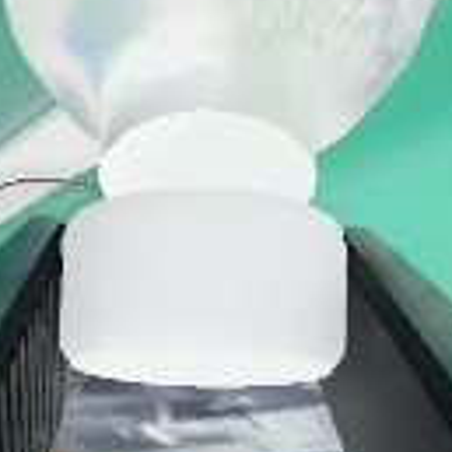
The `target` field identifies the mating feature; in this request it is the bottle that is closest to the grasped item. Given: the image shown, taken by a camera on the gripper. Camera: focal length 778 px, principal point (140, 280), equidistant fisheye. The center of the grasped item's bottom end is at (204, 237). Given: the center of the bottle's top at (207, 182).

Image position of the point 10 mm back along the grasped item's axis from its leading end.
(202, 314)
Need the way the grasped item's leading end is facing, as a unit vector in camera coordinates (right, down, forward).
[0.04, -0.97, 0.25]
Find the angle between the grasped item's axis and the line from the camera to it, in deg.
72.1
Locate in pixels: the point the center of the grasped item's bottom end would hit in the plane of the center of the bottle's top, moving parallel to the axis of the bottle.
(205, 170)
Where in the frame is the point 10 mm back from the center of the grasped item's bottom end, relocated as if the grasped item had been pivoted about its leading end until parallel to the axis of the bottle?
(202, 307)
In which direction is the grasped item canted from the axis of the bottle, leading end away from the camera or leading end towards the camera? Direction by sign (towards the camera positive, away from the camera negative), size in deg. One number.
14.8
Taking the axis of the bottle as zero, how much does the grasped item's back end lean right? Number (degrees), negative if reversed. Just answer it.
-0.1
